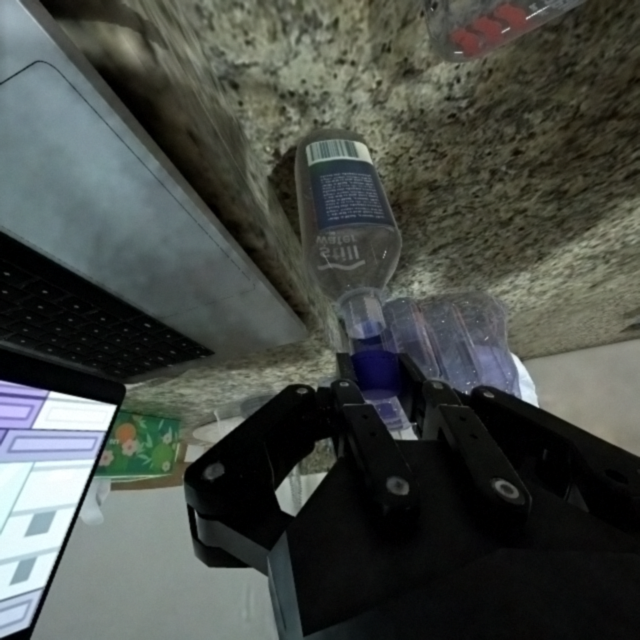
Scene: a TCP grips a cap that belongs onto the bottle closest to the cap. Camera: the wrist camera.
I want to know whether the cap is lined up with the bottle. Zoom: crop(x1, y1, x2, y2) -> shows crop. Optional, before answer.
crop(310, 300, 420, 410)
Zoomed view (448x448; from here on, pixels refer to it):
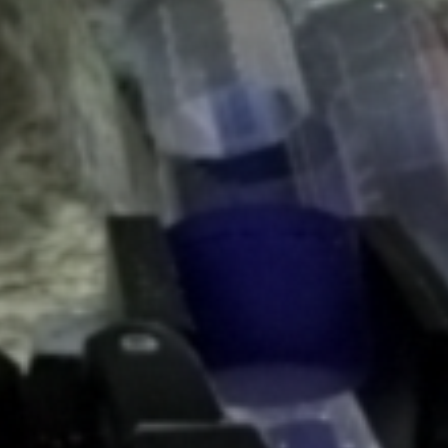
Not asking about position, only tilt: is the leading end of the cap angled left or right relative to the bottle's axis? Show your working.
Leading end at (252, 244)
20 mm back along its center line: (266, 382)
If it were straight, that would be at (282, 381)
The difference has a component of 16.8 px left
At about 7.5 px/mm, that's 16.8 / 7.5 = 2.2 mm
Its rear end leans asin(2.2 / 20) = 6° that way, so its leading end points right
Final answer: right
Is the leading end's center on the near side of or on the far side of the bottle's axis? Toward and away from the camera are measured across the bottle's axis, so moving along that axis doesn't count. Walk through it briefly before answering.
Leading end at (252, 244), bottle at (230, 122)
Gap along the axis ≈ 17.0 mm
Pushed straight on, it lands at (229, 139)
Its miss has a component of 16.5 px to the far side
Scale that way ≈ 2.99 px/mm
Offset = 16.5 / 2.99 = 5.5 mm
Final answer: far side
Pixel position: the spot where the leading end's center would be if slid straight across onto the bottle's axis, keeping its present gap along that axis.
(253, 229)
